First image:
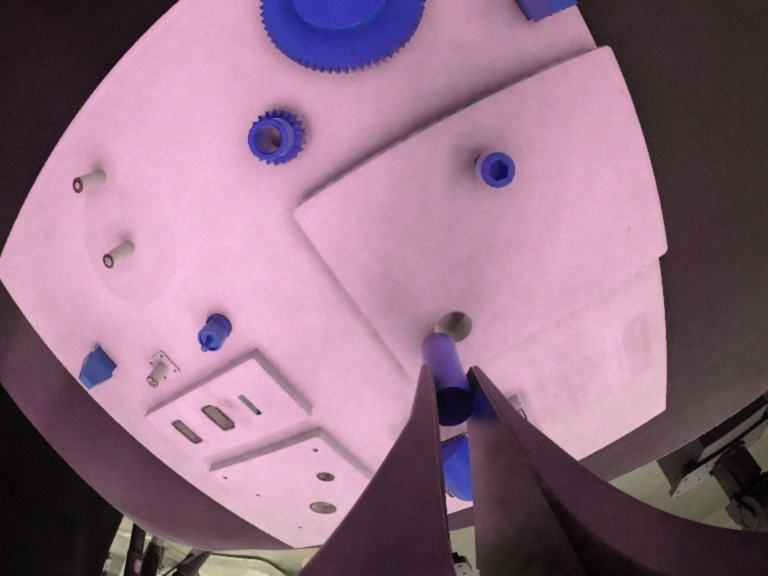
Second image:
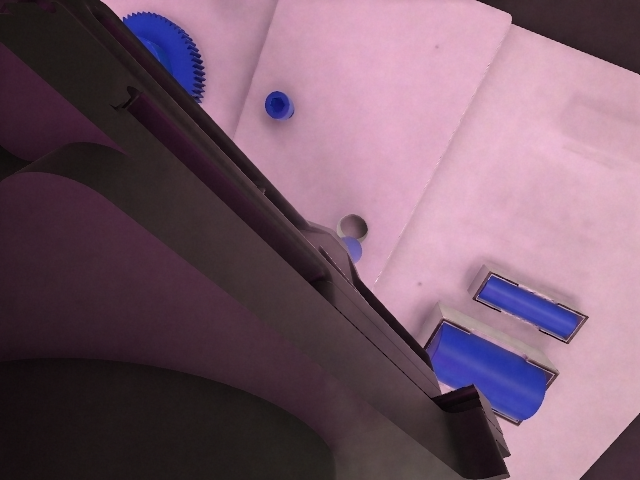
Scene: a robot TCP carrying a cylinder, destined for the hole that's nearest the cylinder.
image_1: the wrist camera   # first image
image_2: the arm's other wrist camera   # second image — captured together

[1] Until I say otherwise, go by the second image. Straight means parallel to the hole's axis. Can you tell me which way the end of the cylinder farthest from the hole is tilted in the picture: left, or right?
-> Left

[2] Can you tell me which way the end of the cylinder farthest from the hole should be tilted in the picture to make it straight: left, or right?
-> Right

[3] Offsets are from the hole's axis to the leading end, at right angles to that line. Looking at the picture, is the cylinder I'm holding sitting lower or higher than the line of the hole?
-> lower

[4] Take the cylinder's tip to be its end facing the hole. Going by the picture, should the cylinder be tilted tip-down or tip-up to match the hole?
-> tip-up

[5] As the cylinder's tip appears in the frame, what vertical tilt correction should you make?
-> Tip tilted up

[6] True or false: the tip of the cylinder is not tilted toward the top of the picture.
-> True

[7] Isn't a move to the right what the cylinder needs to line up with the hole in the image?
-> Yes

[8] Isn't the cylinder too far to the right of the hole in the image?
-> No

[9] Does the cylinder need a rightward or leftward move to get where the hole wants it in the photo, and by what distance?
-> Rightward, 1.5 mm
